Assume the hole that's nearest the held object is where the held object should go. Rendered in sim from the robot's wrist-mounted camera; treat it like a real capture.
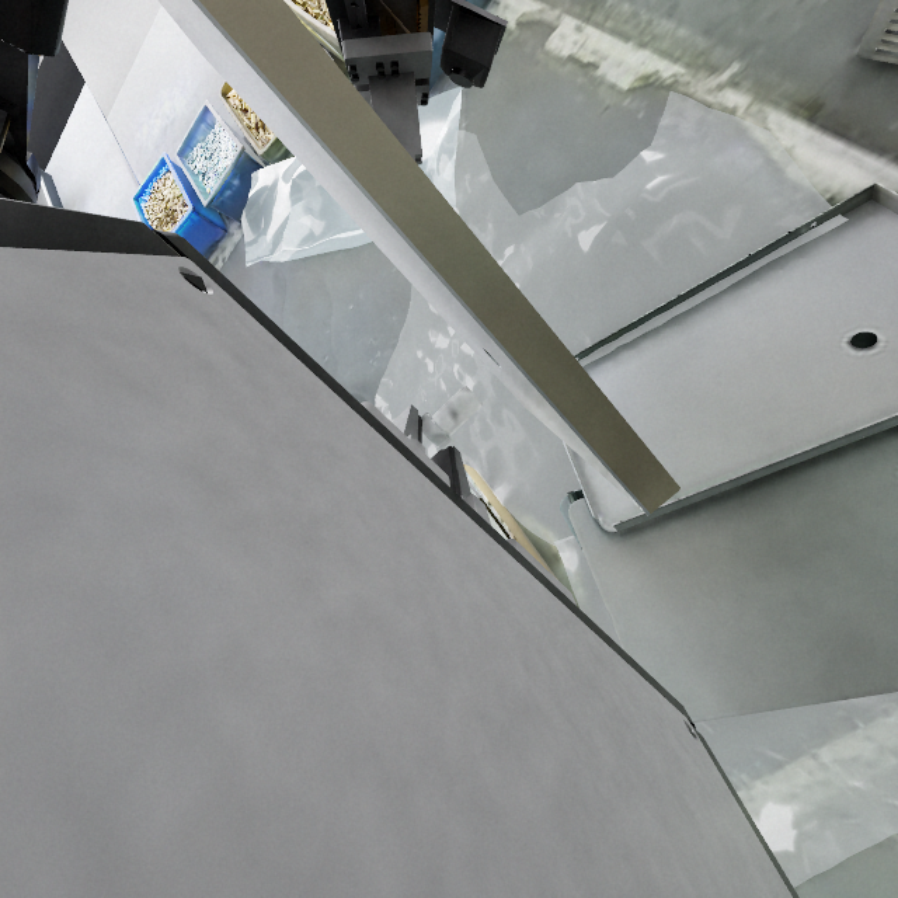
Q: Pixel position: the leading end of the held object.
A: [474, 394]
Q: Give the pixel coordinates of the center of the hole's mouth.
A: [492, 358]
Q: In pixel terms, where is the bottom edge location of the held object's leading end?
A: [483, 404]
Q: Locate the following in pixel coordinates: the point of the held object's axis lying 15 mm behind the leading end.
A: [447, 420]
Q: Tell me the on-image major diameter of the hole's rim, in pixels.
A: 28 px
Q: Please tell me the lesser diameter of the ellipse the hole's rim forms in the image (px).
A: 2 px
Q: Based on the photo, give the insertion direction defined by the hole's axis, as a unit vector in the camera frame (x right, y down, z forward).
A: [0.72, -0.68, -0.16]
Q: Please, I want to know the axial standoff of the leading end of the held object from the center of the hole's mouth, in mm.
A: 15 mm
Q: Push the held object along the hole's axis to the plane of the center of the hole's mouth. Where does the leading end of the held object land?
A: [502, 367]
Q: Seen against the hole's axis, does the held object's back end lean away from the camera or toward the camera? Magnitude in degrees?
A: toward, 2°
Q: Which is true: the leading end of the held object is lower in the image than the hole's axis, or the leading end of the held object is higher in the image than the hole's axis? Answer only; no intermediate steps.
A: lower
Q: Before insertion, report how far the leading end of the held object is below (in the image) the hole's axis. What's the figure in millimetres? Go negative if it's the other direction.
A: 5
